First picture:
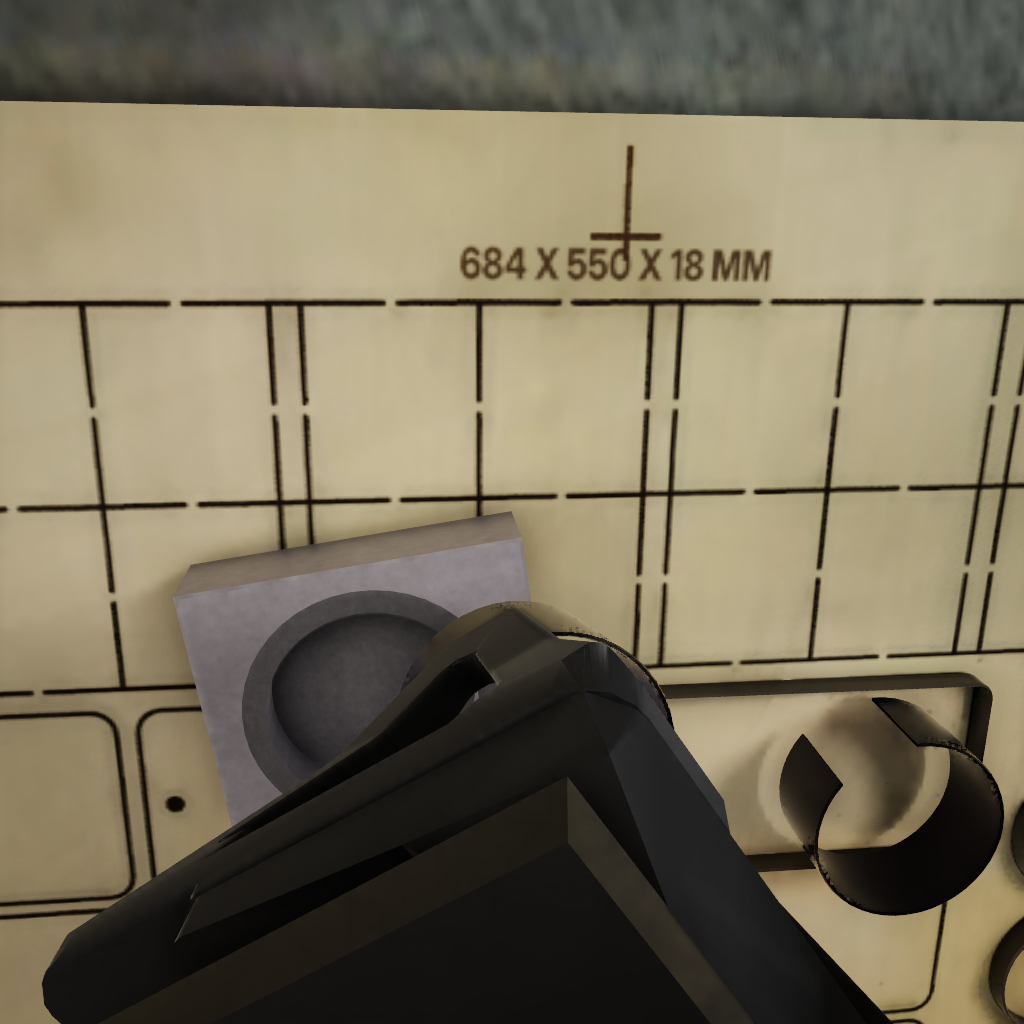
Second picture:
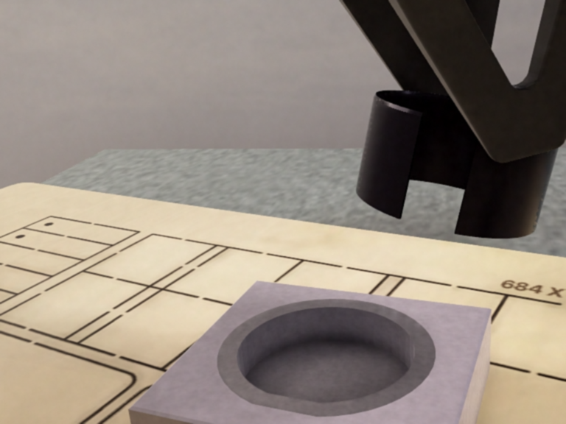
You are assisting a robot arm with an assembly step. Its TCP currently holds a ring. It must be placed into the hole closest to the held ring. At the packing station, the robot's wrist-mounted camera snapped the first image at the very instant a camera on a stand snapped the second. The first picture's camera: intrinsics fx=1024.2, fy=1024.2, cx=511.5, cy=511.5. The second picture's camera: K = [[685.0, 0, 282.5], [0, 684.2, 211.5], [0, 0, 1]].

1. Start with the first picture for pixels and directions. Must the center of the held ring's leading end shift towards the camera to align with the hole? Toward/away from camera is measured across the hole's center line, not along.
no

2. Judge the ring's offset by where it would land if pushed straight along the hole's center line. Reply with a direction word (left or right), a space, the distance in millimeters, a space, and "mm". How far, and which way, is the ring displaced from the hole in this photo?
right 27.3 mm

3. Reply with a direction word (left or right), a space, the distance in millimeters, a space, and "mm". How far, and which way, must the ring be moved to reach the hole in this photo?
left 27.3 mm

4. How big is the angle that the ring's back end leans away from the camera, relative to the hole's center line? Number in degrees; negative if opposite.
-8
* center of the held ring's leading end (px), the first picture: (512, 716)
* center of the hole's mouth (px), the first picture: (374, 711)
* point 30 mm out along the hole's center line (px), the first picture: (371, 784)
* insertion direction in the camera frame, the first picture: [-0.11, -0.28, 0.95]
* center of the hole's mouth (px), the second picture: (324, 349)
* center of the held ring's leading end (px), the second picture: (443, 205)
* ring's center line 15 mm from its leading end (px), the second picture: (457, 145)
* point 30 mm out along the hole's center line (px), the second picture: (318, 244)
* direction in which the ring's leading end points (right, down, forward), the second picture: [-0.15, 0.94, 0.31]
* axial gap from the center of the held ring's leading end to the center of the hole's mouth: 37.6 mm
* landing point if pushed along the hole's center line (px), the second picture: (443, 339)
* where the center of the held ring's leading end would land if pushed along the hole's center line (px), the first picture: (492, 635)

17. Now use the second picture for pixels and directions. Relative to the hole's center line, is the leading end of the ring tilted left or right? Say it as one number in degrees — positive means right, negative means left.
-13

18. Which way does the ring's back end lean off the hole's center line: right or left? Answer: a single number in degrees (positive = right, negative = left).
13
